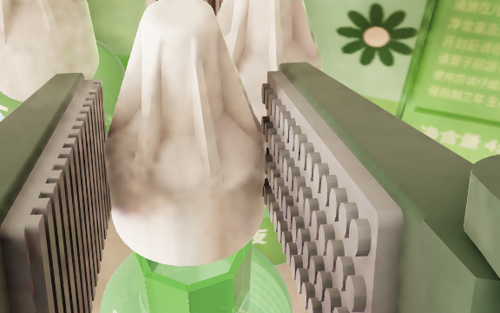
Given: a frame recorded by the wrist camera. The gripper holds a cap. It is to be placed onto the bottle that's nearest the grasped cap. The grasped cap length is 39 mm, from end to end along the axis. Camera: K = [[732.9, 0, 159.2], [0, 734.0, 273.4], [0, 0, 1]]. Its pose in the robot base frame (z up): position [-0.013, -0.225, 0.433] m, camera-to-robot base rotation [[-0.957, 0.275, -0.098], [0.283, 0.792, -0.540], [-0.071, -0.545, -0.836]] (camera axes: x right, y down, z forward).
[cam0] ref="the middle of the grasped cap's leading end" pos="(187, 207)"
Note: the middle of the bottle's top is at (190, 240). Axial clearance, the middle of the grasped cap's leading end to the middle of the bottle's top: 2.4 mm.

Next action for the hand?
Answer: Swing the cap's top 5° toward the viewer, pivoting on its lower end. Move the cap 5 mm toward the viewer. Then guide it straight on.
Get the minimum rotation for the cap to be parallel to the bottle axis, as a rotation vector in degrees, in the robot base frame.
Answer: [-4, 2, 0]
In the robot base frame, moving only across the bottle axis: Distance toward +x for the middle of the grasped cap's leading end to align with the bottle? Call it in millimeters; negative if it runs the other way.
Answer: 1
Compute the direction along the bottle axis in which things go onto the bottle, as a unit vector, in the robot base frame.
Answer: [0.00, 0.00, -1.00]
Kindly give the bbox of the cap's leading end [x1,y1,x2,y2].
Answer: [112, 155, 264, 267]
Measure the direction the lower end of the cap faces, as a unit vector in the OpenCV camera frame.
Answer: [0.06, 0.61, 0.79]
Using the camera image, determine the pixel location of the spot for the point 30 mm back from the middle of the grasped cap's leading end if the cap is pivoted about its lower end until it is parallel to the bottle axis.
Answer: (179, 78)
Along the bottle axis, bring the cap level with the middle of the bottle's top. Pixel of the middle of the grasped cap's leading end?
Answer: (188, 216)
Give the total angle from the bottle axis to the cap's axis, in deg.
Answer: 5°
